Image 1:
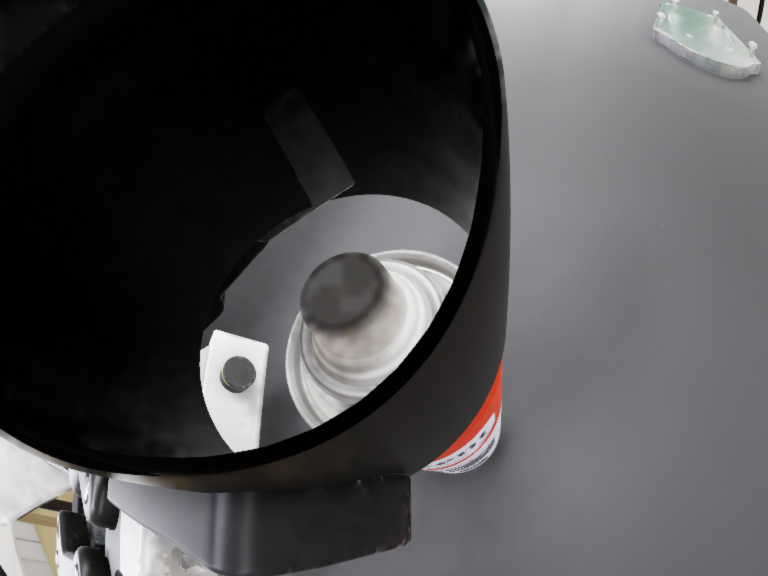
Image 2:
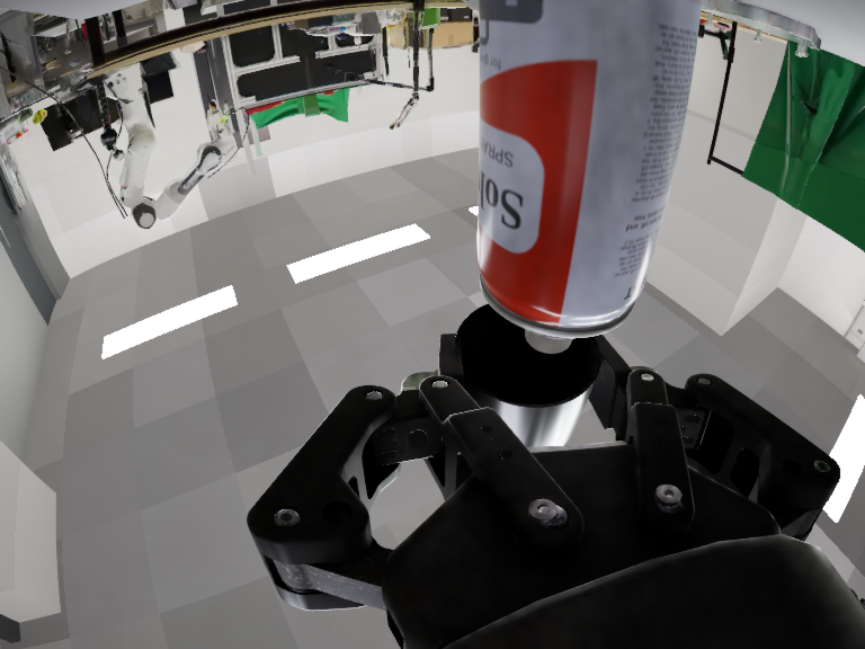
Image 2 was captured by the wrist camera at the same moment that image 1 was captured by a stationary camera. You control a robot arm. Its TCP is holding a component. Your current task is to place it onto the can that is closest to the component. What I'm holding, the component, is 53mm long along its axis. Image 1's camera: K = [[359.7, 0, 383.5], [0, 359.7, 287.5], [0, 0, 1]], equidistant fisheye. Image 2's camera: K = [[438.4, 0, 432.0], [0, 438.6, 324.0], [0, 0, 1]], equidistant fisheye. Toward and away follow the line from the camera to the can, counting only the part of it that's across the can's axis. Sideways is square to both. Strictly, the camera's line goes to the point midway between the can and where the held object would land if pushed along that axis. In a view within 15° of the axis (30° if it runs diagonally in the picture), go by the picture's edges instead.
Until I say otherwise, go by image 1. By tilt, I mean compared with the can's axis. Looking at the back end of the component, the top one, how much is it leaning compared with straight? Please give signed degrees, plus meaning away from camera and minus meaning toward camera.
-2°
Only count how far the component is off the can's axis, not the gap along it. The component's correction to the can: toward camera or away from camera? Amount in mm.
Away from camera, 5.0 mm.
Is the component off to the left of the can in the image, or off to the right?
It's off to the left.
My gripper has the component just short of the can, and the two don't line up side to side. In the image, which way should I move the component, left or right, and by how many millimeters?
Right, 4.6 mm
